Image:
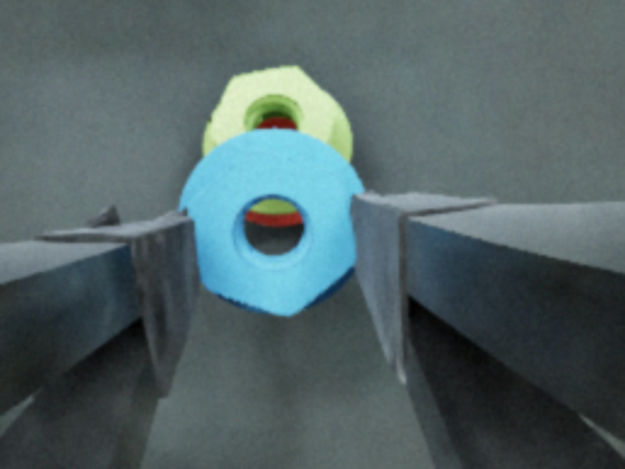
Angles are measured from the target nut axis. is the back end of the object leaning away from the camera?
no

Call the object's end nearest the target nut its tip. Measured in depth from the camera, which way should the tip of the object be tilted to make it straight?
Toward the camera

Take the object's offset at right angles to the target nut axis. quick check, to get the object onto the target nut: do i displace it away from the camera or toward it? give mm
away from the camera, 23.6 mm
